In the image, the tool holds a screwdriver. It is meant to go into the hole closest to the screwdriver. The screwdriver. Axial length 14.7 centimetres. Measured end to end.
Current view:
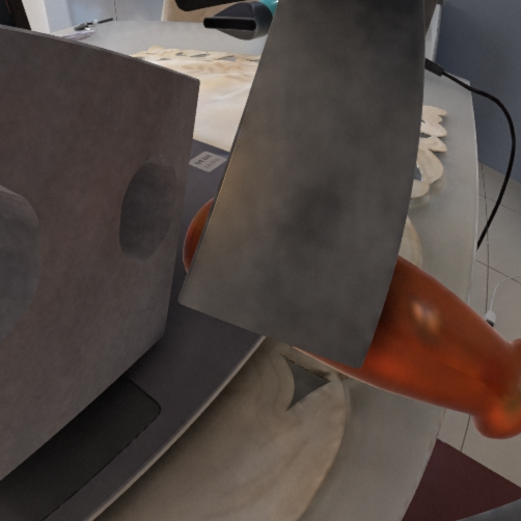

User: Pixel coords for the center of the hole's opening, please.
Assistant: [151, 209]

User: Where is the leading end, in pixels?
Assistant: [196, 228]

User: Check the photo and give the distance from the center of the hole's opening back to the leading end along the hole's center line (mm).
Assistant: 15.3

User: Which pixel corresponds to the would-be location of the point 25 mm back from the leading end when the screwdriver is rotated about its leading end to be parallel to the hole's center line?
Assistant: [342, 271]

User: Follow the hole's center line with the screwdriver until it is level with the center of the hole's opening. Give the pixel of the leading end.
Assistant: [121, 208]

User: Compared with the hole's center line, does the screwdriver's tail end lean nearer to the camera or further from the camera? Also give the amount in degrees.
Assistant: 2° nearer

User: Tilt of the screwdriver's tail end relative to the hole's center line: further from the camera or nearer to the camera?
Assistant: Nearer

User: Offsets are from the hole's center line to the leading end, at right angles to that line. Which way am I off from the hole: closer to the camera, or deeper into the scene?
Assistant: Closer to the camera.

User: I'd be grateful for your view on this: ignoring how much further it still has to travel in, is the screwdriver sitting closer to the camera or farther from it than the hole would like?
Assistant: closer

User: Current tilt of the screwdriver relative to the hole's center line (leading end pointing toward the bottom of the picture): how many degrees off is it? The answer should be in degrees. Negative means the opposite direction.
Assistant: -9

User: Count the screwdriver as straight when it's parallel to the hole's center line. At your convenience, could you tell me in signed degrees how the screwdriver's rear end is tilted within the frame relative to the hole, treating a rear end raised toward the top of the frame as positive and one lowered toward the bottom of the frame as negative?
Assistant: -9°
